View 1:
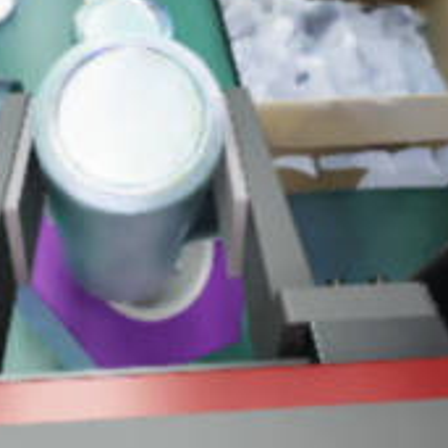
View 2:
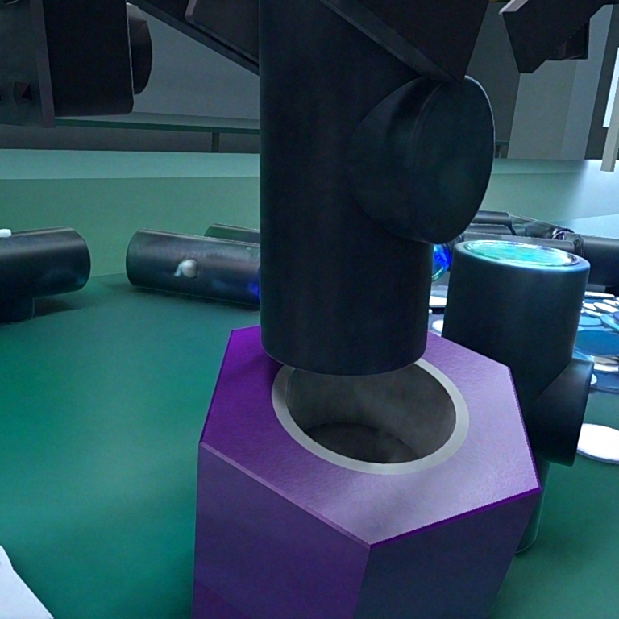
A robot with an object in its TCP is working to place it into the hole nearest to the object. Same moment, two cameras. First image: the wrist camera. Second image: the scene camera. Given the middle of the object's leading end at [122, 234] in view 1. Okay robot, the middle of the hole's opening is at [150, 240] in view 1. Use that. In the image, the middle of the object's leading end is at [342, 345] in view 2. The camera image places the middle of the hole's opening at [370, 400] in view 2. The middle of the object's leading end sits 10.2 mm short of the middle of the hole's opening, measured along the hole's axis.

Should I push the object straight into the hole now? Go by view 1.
No. Swing the object's back end 14° right and 4° down in the image, pivoting on its leading end. Move the object 14 mm right. Then guide it straight in.
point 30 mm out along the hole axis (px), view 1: [174, 226]
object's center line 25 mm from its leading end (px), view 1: [124, 215]
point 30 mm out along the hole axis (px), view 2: [389, 312]
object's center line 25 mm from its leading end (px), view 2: [346, 261]
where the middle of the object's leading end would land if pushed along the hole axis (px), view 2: [338, 372]
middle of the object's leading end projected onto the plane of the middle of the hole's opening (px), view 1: [116, 238]
